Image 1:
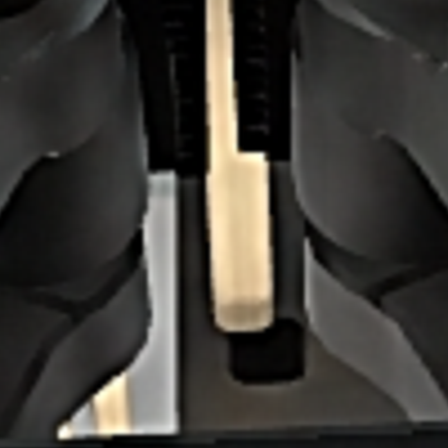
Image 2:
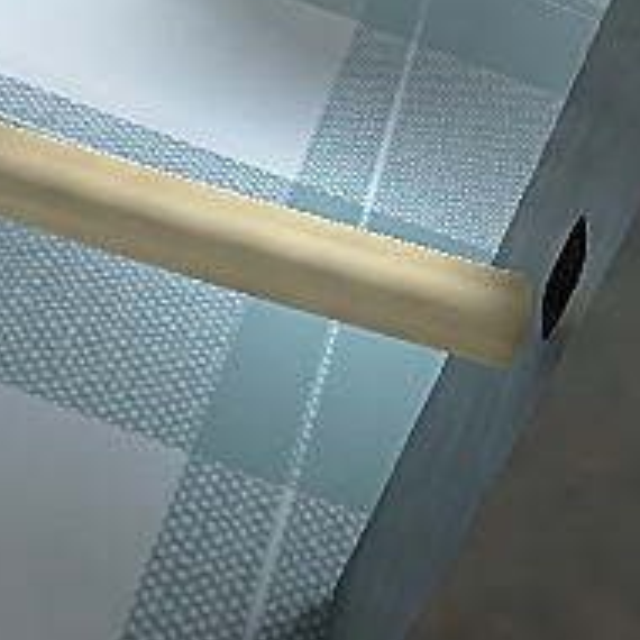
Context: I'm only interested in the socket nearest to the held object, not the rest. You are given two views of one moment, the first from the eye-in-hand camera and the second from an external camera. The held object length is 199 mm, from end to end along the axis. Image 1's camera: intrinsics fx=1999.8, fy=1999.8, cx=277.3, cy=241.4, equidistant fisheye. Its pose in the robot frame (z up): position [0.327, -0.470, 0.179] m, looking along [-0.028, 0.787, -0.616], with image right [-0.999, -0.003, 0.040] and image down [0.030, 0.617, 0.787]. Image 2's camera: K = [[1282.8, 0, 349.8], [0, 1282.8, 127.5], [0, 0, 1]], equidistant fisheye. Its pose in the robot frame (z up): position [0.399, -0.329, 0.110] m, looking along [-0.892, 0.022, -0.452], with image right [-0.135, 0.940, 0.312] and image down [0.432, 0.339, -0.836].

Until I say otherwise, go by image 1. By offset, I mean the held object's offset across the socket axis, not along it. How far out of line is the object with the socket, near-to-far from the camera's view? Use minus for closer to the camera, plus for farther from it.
+3.3 mm
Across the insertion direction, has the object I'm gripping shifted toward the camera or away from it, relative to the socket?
It has shifted away from the camera.
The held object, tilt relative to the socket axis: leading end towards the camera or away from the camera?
towards
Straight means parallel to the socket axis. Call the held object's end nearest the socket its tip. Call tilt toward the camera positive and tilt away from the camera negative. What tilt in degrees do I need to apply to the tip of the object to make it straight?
-3°
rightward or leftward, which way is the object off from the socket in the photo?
leftward
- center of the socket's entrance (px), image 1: (266, 349)
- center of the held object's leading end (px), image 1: (243, 311)
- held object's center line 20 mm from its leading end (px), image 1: (236, 171)
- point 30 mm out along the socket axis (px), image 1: (266, 149)
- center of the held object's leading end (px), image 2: (520, 323)
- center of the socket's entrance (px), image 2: (563, 278)
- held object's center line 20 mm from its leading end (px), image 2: (242, 243)
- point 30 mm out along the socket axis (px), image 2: (156, 132)
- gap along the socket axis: 1.8 mm
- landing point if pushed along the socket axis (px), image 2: (544, 332)
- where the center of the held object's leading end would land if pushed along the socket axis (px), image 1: (243, 322)
